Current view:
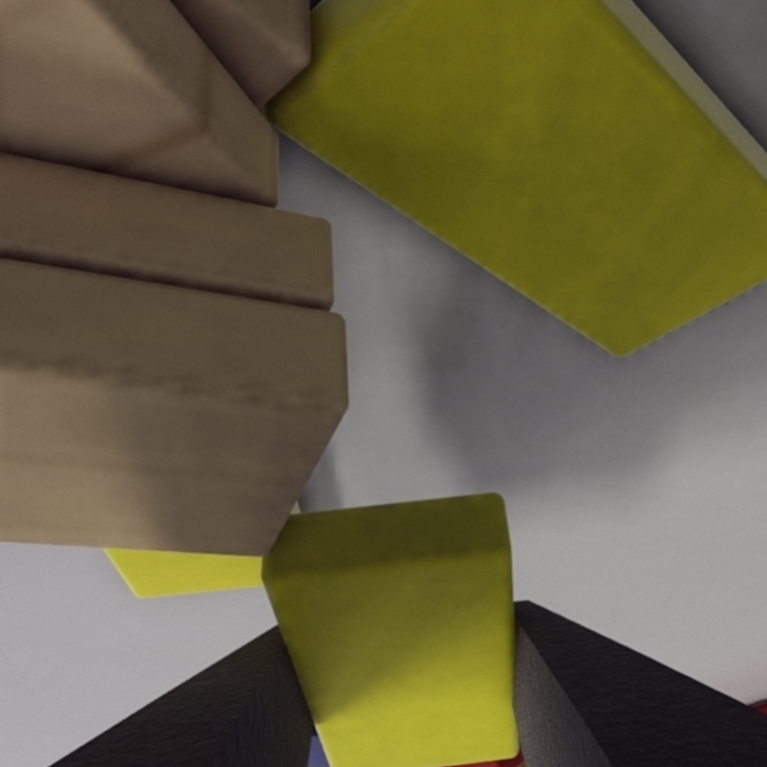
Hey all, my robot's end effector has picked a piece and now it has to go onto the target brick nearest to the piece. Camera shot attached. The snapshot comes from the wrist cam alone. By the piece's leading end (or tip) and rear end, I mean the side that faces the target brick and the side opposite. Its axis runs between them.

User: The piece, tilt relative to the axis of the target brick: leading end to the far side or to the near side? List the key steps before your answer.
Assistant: If it were straight, the piece would be seen about 70° from end-on
It's seen about 59° from end-on
Its rear end leans 70 - 59 = 11° to the near side, so its leading end points to the far side
So: Far side
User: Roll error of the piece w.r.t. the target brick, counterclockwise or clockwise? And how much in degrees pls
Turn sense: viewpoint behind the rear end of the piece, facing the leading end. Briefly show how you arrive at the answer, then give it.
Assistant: Across its leading end, its midline runs from (303, 634) to (508, 610)
Matched to the target brick, that would run from (302, 630) to (508, 614)
So it's rolled about 4° counterclockwise
So: Counterclockwise, 4 degrees
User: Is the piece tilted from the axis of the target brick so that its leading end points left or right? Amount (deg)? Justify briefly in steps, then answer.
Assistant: Leading end at (406, 622)
10 mm back along its center line: (411, 713)
If it were straight, that would be at (413, 719)
The difference has a component of 3.7 px left
At about 10.28 px/mm, that's 3.7 / 10.28 = 0.4 mm
Its rear end leans asin(0.4 / 10) = 2° that way, so its leading end points right
So: Right, 2 degrees
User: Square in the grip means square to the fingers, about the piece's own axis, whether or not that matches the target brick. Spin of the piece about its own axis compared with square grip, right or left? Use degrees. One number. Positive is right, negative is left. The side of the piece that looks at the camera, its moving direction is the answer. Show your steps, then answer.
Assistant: Across its leading end, its midline runs from (303, 634) to (508, 610)
Square in the fingers, that would run from (302, 631) to (508, 612)
So it's rolled about 2° left
So: -2
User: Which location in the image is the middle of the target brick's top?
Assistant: (182, 519)
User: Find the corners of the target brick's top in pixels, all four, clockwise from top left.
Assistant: (10, 426), (259, 409), (304, 585), (125, 600)
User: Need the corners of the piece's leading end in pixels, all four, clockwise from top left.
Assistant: (262, 511), (503, 485), (512, 702), (333, 724)
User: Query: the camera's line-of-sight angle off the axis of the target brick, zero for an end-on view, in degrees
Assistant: 64 degrees
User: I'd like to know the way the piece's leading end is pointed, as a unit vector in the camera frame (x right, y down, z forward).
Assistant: [-0.12, -0.72, 0.69]
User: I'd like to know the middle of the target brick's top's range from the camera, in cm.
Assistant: 11.5 cm
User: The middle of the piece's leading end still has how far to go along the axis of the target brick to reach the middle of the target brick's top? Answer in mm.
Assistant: 13.7 mm
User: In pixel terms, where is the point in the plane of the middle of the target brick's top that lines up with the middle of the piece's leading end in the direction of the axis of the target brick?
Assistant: (398, 503)
